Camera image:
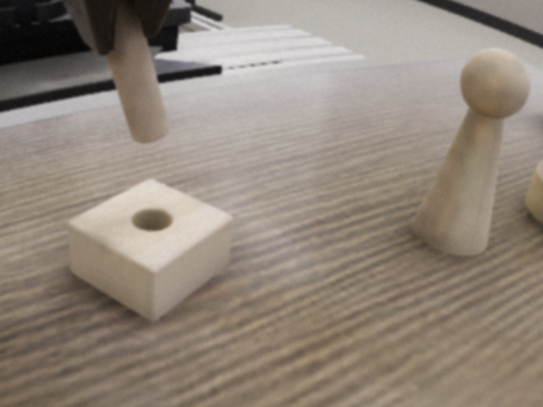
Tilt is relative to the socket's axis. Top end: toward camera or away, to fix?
away

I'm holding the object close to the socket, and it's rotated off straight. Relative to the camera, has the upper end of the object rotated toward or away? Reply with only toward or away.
toward

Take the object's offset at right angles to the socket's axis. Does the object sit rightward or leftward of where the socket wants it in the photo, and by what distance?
Leftward, 0.7 mm

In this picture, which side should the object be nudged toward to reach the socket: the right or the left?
It should be nudged toward the right.

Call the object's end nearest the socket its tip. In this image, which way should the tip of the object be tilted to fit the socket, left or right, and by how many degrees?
Left, 15.6 degrees
